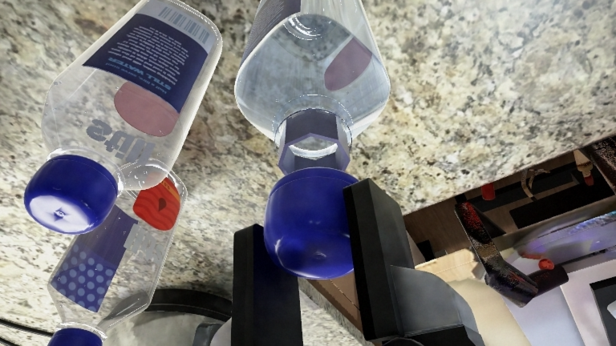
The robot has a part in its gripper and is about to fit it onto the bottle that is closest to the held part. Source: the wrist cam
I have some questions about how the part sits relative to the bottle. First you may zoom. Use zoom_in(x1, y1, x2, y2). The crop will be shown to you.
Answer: zoom_in(230, 40, 480, 290)
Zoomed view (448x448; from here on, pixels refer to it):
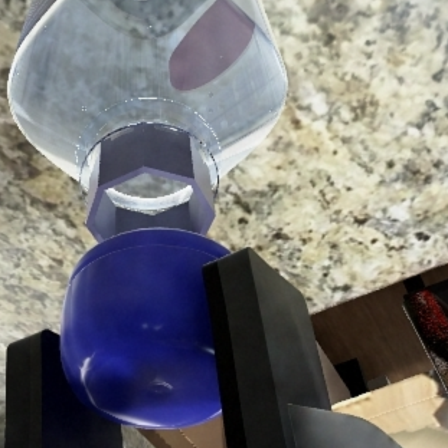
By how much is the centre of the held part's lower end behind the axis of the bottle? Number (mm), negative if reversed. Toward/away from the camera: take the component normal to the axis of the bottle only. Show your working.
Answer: Leading end at (159, 287), bottle at (149, 220)
Gap along the axis ≈ 24.4 mm
Pushed straight on, it lands at (156, 201)
Its miss has a component of 18.5 px toward the viewer
Scale that way ≈ 3.9 px/mm
Offset = 18.5 / 3.9 = 4.7 mm
Answer: -4.7
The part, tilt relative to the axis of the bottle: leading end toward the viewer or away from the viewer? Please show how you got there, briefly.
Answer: If it were straight, the part would be seen about 44° from end-on
It's seen about 50° from end-on
Its rear end leans 50 - 44 = 6° away from the viewer, so its leading end points toward the viewer
Answer: Toward
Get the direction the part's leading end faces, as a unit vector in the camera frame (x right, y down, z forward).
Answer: [0.03, -0.72, 0.69]
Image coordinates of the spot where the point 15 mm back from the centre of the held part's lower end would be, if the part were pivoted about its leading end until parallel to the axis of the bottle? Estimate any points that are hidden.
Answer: (161, 354)
